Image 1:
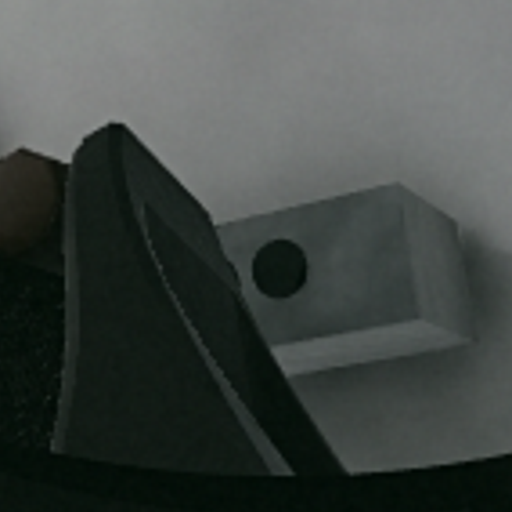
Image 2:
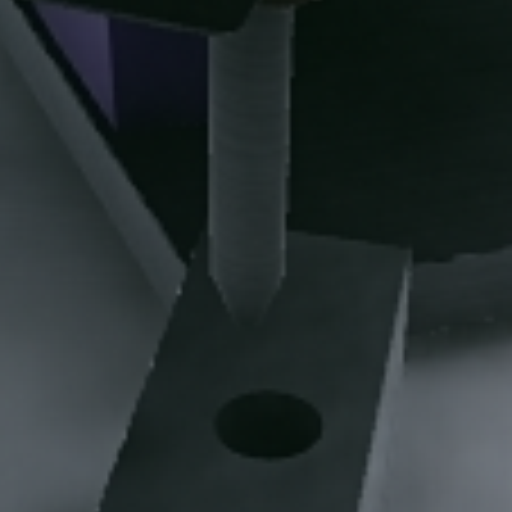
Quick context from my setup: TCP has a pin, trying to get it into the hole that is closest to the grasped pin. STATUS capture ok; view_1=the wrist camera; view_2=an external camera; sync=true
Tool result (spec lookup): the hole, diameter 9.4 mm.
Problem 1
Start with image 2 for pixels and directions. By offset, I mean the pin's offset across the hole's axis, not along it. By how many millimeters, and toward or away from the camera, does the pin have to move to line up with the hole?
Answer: 5 mm toward the camera.

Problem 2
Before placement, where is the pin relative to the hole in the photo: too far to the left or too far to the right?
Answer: It's too far to the left.

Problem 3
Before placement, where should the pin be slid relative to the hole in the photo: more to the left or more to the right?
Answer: It should be slid more to the right.

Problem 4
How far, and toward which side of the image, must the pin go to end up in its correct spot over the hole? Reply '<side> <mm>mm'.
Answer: right 2mm
